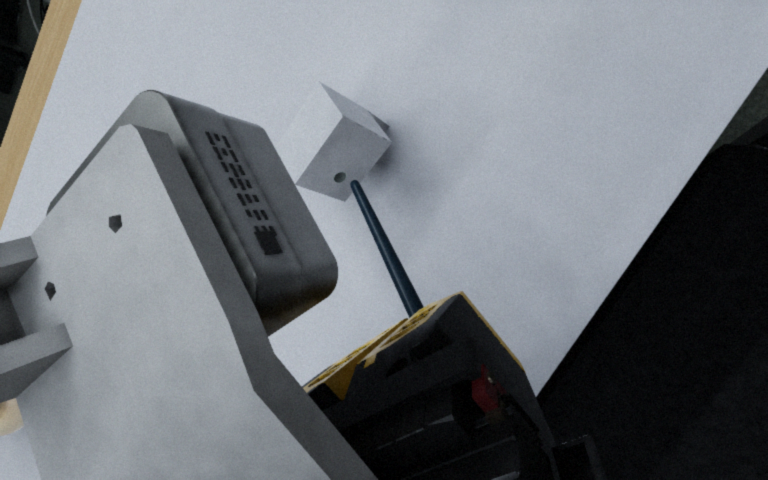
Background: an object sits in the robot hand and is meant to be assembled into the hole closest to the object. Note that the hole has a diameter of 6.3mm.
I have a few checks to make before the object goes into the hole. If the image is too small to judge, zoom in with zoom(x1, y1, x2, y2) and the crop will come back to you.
zoom(320, 150, 420, 250)
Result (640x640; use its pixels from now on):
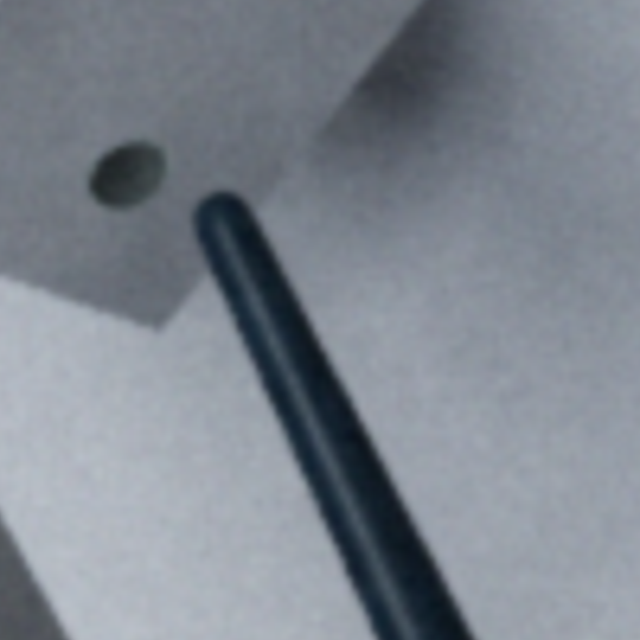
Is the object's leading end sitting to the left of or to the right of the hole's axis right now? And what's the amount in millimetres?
Right, 4.4 mm
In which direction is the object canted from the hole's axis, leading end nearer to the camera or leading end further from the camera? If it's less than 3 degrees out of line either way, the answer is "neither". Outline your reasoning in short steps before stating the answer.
If it were straight, the object would be seen about 46° from end-on
It's seen about 60° from end-on
Its back end leans 60 - 46 = 14° further from the camera, so its leading end points nearer to the camera
Answer: Nearer
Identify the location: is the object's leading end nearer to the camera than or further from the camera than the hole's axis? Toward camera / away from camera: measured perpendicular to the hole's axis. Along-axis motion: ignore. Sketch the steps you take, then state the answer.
Leading end at (212, 200), hole at (128, 175)
Gap along the axis ≈ 9.2 mm
Pushed straight in, it lands at (165, 123)
Its miss has a component of 25.3 px nearer to the camera
Scale that way ≈ 9.67 px/mm
Offset = 25.3 / 9.67 = 2.6 mm
Answer: Nearer
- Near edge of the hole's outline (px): (112, 149)
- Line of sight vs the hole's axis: 45 degrees
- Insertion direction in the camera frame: [-0.43, -0.70, 0.57]
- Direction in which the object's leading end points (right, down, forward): [-0.41, -0.84, 0.36]
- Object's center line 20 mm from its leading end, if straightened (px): (324, 380)
